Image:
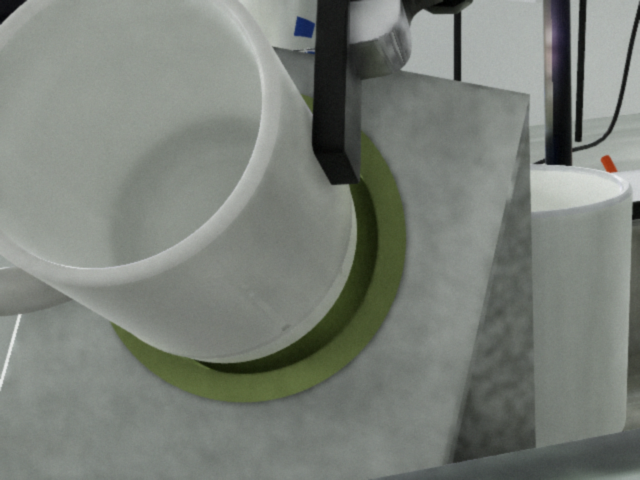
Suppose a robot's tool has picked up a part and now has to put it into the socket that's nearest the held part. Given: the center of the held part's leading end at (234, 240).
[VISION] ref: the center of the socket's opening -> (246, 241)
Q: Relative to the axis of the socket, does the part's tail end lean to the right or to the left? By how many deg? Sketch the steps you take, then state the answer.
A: Leading end at (234, 240)
50 mm back along its center line: (170, 176)
If it were straight, that would be at (184, 201)
The difference has a component of 14.5 px to the left
At about 4.33 px/mm, that's 14.5 / 4.33 = 3.3 mm
Its tail end leans asin(3.3 / 50) = 4° that way, so its leading end points to the right
=> 4 deg left

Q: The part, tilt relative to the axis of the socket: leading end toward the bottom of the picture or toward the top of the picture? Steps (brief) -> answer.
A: Leading end at (234, 240)
50 mm back along its center line: (170, 176)
If it were straight, that would be at (184, 201)
The difference has a component of 25.7 px toward the top of the picture
At about 4.36 px/mm, that's 25.7 / 4.36 = 5.9 mm
Its tail end leans asin(5.9 / 50) = 7° that way, so its leading end points toward the bottom of the picture
=> down

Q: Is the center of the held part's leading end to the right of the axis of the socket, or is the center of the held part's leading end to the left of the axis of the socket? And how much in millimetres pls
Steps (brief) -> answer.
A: Leading end at (234, 240), socket at (246, 241)
Gap along the axis ≈ 6.5 mm
Pushed straight in, it lands at (240, 244)
Its miss has a component of 6.1 px to the left
Scale that way ≈ 3.65 px/mm
Offset = 6.1 / 3.65 = 1.7 mm
=> 1.7 mm left

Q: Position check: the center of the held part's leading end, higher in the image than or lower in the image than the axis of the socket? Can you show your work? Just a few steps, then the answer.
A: Leading end at (234, 240), socket at (246, 241)
Gap along the axis ≈ 6.5 mm
Pushed straight in, it lands at (240, 244)
Its miss has a component of 3.2 px toward the bottom of the picture
Scale that way ≈ 3.67 px/mm
Offset = 3.2 / 3.67 = 0.9 mm
=> lower

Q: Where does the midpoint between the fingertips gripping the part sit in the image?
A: (172, 206)

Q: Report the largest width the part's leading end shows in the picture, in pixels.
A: 251

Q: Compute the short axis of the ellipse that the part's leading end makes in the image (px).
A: 229

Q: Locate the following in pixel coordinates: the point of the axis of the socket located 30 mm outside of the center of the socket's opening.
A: (219, 219)

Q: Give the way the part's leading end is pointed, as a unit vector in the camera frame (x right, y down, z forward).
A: [0.22, 0.29, 0.93]
